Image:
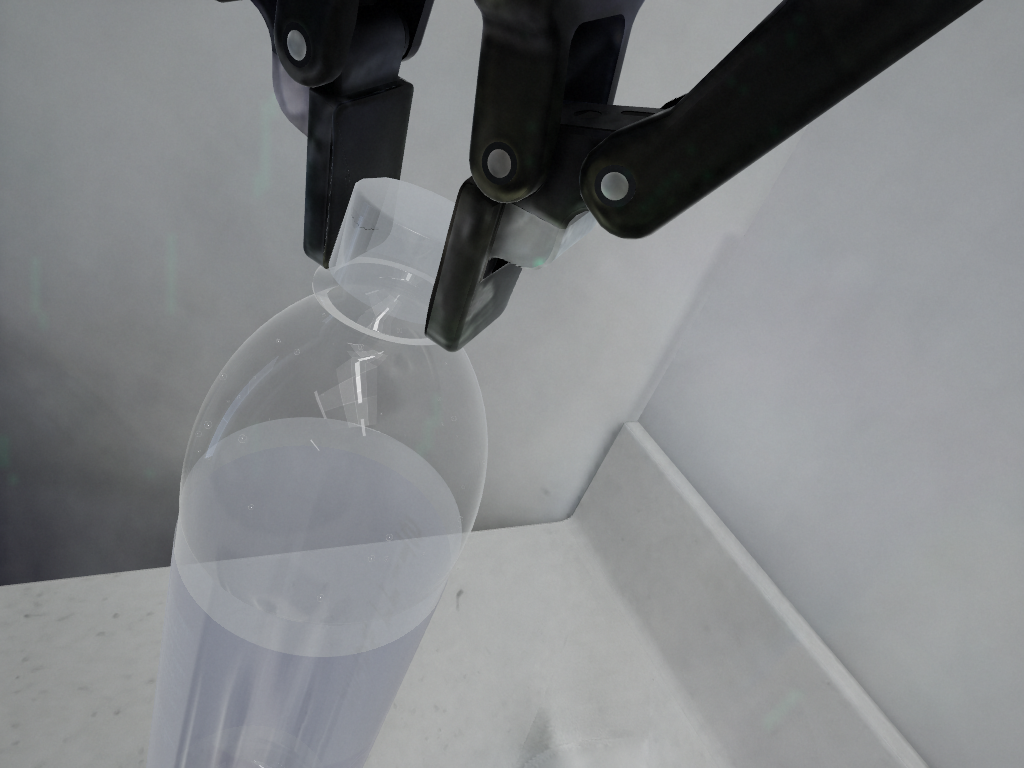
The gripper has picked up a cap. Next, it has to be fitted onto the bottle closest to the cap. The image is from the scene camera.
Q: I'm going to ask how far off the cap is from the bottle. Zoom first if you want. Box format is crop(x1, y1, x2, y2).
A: crop(240, 130, 500, 390)
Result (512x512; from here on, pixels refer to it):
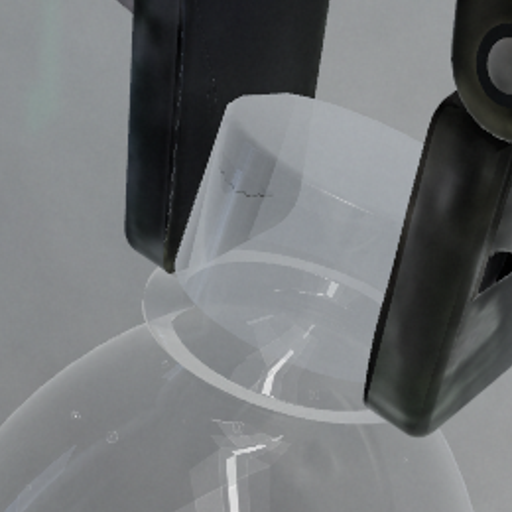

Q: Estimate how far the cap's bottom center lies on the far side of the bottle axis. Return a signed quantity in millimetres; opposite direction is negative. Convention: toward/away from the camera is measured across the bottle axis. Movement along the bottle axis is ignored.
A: 0.6

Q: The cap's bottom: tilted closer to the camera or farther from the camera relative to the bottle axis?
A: Closer

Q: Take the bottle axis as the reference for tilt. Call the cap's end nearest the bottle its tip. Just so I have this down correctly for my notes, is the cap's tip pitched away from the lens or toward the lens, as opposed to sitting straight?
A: Toward

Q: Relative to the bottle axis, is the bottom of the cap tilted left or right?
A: Left

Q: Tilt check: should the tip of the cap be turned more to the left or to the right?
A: right
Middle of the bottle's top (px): (302, 321)
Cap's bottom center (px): (311, 307)
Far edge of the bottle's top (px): (320, 260)
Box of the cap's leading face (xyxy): [174, 237, 437, 384]
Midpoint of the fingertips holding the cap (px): (320, 315)
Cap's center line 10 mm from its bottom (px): (343, 225)
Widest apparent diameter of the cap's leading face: 281 px
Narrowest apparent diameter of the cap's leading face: 109 px
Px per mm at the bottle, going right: 9.5
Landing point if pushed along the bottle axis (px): (307, 320)
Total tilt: 5 degrees
